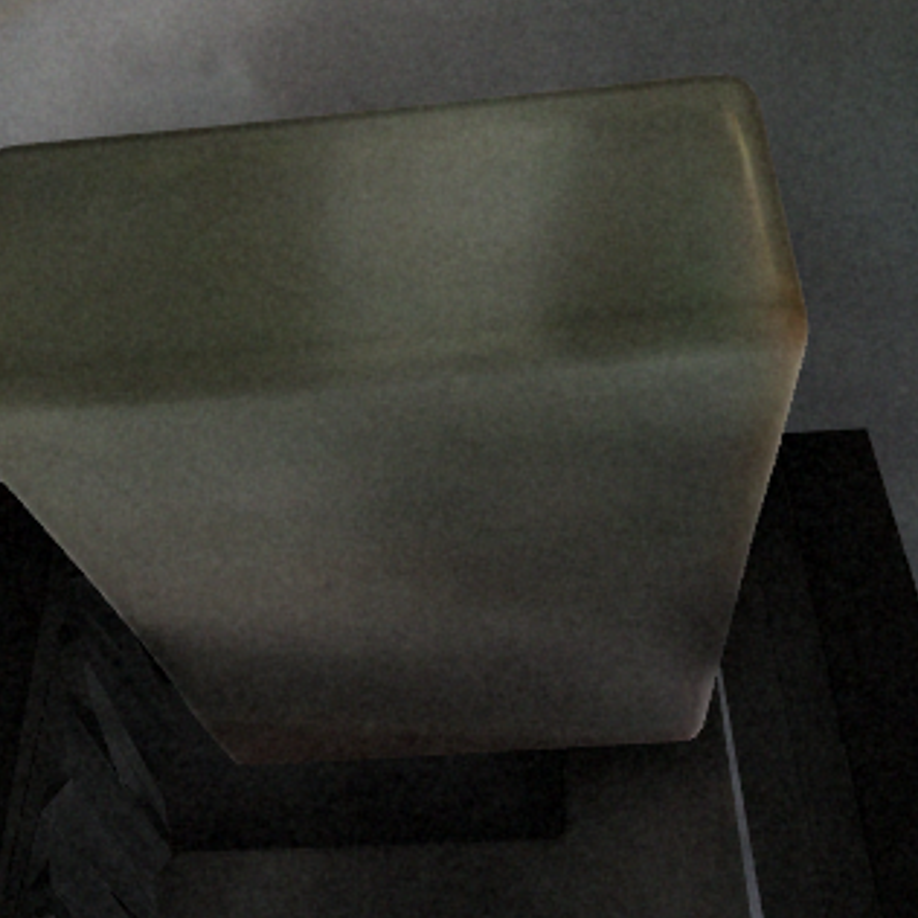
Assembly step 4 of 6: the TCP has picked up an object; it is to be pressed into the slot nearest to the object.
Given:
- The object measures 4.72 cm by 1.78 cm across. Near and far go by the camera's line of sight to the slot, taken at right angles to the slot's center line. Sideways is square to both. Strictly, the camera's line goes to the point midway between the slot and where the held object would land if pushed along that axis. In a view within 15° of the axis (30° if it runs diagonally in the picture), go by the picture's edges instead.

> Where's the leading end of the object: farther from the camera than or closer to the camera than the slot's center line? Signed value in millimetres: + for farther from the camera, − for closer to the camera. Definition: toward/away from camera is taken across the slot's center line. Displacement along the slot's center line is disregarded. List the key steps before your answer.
Leading end at x=456, y=666, slot at x=323, y=747
Gap along the axis ≈ 0.9 mm
Pushed straight in, it lands at x=457, y=669
Its miss has a component of 15.0 px farther from the camera
Scale that way ≈ 9.93 px/mm
Offset = 15.0 / 9.93 = 1.5 mm
Answer: +1.5

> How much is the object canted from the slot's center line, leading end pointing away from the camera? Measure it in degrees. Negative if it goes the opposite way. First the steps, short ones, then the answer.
If it were straight, the object would be seen about 17° from end-on
It's seen about 16° from end-on
Its back end leans 17 - 16 = 1° closer to the camera, so its leading end points farther from the camera
Answer: +1

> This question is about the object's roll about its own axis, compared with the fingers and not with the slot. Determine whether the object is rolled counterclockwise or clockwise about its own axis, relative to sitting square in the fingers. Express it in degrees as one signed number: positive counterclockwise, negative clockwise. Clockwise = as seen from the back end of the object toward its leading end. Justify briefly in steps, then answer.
Across its leading end, its midline runs from x=234, y=679 to x=684, y=653
Square in the fingers, that would run from x=234, y=678 to x=684, y=654
So it's rolled about 0°
Answer: 0

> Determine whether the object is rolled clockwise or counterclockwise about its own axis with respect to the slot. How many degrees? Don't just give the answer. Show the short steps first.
Across its leading end, its midline runs from x=234, y=679 to x=684, y=653
Matched to the slot, that would run from x=234, y=676 to x=684, y=656
So it's rolled about 1° counterclockwise
Answer: Counterclockwise, 1°
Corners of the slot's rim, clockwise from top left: x=102, y=665, x=555, y=644, x=570, y=838, x=81, y=856
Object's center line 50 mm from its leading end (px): x=407, y=468
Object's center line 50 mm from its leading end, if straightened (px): x=405, y=460
